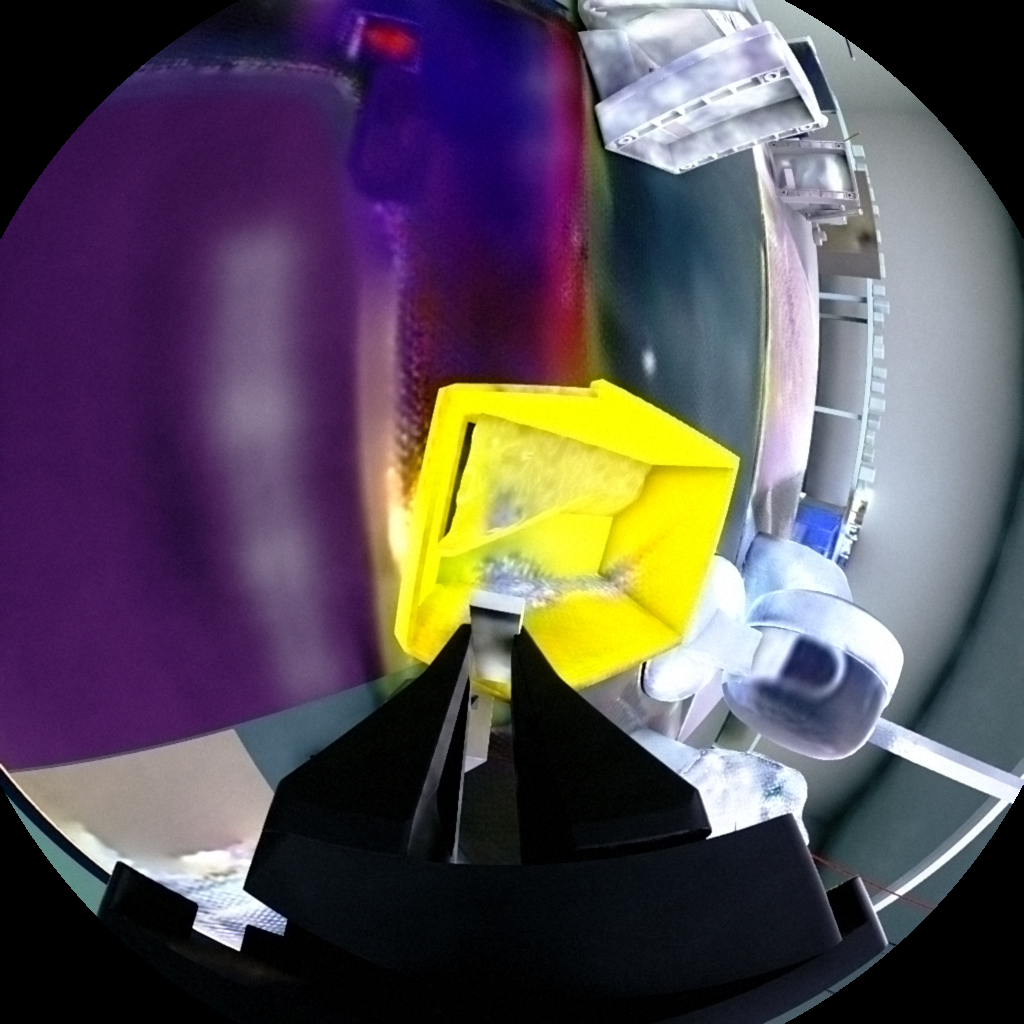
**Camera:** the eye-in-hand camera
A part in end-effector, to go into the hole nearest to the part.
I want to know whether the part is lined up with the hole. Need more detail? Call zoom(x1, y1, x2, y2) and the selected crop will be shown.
zoom(410, 570, 620, 780)
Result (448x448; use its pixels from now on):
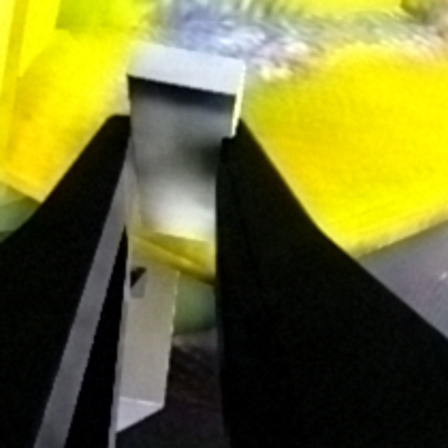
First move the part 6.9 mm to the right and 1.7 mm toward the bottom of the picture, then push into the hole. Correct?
No. That move goes the wrong way. Tilt the part's rear end 15° to the right and 3° toward the top of the picture, pivoting on its leading end. Roll it 5° anticlockwise, as seen from its rear end. Shift the part 6.9 mm to the left and 1.7 mm toward the bottom of the picture. Then slide it straight in.
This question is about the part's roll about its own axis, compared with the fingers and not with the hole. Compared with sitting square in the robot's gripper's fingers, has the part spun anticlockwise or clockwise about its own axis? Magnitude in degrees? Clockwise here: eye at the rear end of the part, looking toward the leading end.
Clockwise, 10°
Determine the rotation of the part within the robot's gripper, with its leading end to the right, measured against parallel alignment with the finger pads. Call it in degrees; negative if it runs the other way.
0
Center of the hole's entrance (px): [107, 275]
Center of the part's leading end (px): [181, 224]
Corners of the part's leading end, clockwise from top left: [146, 204], [221, 218], [216, 243], [140, 229]
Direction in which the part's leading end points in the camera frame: [-0.05, 0.67, 0.74]
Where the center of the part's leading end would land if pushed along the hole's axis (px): [142, 272]
